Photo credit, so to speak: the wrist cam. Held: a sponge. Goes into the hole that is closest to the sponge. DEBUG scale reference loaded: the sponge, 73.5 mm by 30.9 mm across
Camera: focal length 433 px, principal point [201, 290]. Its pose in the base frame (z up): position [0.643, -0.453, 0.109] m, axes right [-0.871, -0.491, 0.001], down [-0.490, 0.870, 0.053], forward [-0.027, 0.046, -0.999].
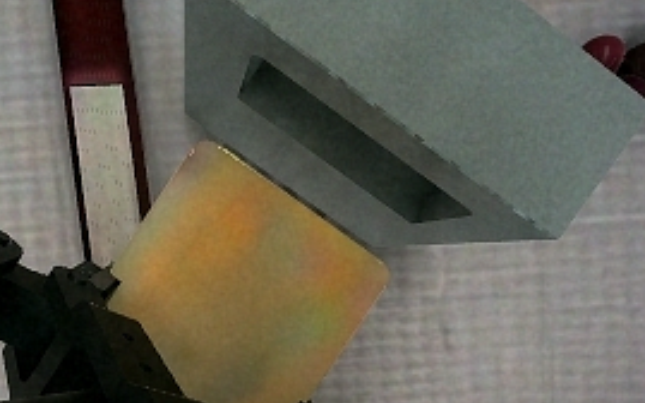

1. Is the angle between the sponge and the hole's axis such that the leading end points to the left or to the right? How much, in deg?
0 degrees

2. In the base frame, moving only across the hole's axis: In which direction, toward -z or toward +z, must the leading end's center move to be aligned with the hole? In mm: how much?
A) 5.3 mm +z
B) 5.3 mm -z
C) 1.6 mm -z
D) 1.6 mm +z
A

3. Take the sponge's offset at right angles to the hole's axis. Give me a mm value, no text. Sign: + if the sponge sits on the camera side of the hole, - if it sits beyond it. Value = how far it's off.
-4.9

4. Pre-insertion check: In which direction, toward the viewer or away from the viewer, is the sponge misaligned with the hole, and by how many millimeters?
Away from the viewer, 4.9 mm

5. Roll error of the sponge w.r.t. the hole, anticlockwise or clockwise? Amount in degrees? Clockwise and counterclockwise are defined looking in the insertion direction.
2 degrees clockwise

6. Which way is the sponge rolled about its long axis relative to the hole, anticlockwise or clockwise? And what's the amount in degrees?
2 degrees clockwise

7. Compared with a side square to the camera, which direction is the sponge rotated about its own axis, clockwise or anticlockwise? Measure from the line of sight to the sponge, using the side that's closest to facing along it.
clockwise

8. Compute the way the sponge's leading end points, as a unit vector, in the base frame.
[-0.08, -1.00, -0.01]

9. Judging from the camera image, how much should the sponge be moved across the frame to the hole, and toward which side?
3.9 mm toward the right

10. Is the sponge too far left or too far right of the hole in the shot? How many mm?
Left, 3.9 mm

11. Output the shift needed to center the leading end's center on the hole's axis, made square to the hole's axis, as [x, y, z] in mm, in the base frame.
[-3.3, 0.3, 5.3]

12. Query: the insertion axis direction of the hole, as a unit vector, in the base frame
[-0.08, -1.00, 0.00]

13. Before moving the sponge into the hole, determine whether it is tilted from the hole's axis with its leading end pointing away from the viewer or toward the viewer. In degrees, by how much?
1 degree away
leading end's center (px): [290, 207]
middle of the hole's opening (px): [344, 150]
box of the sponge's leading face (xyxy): [197, 136, 386, 268]
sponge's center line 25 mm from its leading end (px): [248, 270]
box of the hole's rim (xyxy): [237, 50, 476, 224]
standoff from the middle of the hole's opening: 23.3 mm
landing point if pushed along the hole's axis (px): [330, 149]
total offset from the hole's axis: 6.3 mm
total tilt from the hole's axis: 1 degree
